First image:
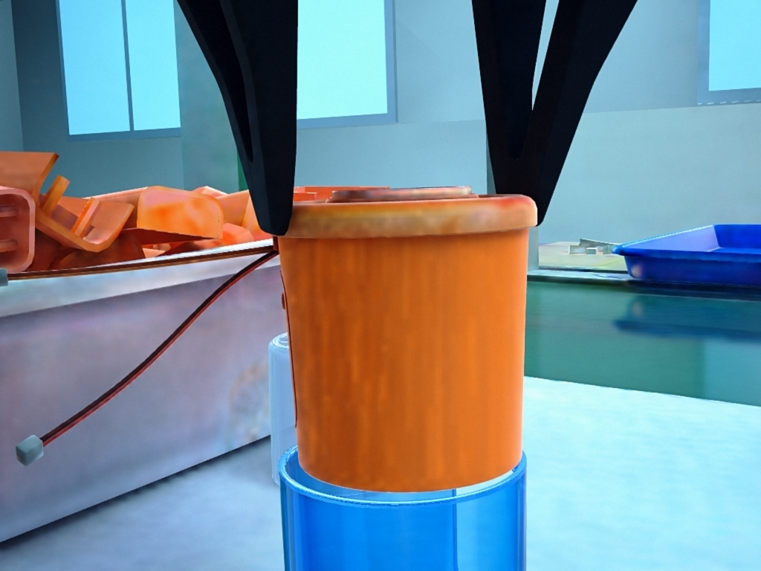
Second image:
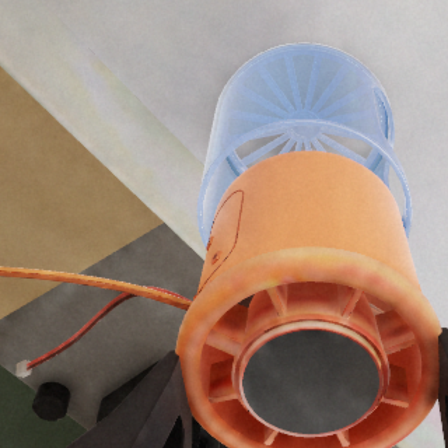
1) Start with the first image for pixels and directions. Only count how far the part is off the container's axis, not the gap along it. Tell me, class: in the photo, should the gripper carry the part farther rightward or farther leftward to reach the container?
It should carry it farther leftward.

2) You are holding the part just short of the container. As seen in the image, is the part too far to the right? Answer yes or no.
Yes

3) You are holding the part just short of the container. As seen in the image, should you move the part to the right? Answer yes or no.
No

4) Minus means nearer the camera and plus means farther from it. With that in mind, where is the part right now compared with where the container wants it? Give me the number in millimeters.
-3.9 mm

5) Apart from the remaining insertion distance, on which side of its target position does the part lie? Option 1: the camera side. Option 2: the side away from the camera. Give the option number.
1
